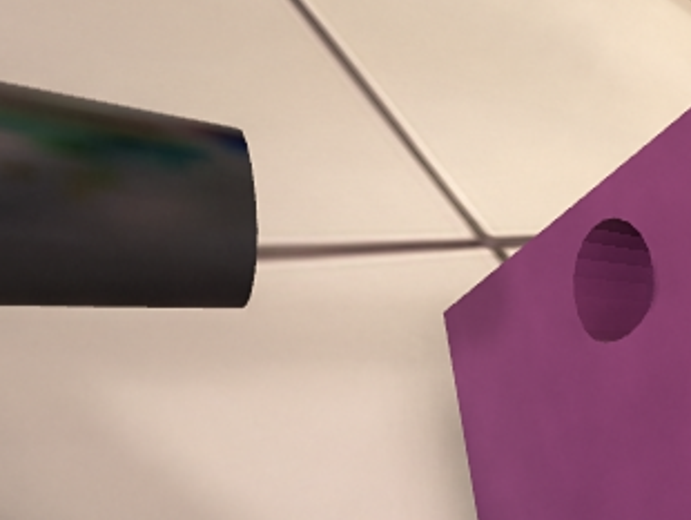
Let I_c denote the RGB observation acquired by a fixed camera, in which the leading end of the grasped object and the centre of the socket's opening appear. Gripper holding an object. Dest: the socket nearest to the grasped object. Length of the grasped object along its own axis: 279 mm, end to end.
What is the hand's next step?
Tilt the object's tail end 3 degrees nearer to the camera, pivoting on its leading end. Move the object 2.3 mm toward the bottom of the picture and 9.8 mm nearer to the camera. Then guide it straight in.
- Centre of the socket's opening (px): (611, 282)
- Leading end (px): (241, 221)
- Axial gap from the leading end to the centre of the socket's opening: 35.4 mm
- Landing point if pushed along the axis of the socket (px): (573, 262)
